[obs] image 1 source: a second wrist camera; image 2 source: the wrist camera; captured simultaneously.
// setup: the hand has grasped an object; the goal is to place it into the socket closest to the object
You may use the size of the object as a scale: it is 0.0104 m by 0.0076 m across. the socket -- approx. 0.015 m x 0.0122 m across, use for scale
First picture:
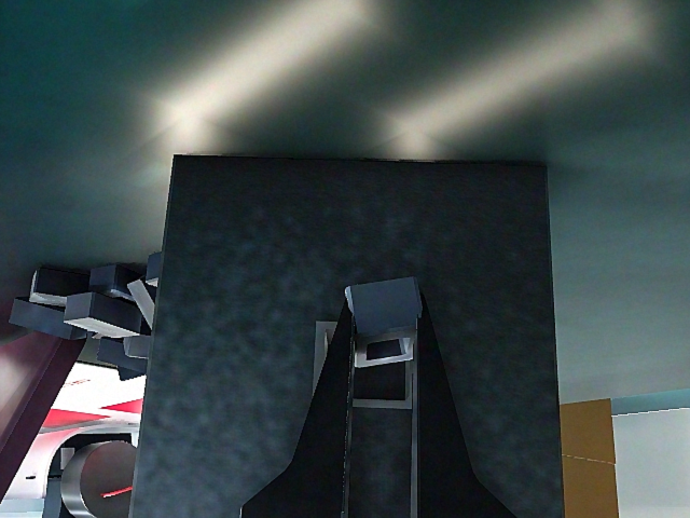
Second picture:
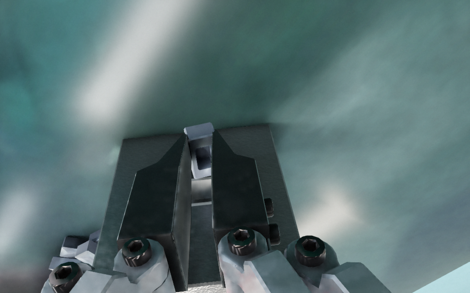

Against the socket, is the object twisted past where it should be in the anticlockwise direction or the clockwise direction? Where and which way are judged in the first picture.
anticlockwise

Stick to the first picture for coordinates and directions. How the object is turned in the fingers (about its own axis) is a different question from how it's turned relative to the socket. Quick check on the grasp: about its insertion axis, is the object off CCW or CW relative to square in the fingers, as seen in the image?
CCW

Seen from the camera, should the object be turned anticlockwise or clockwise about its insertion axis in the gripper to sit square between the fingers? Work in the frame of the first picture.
Clockwise

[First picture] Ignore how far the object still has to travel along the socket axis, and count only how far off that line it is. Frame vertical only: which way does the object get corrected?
Toward the bottom

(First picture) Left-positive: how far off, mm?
-2.2 mm

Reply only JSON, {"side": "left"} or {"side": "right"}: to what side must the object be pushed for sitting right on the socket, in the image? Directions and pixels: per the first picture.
{"side": "left"}

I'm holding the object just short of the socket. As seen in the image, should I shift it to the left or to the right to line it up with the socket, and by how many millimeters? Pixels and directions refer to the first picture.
To the left, 2.2 mm
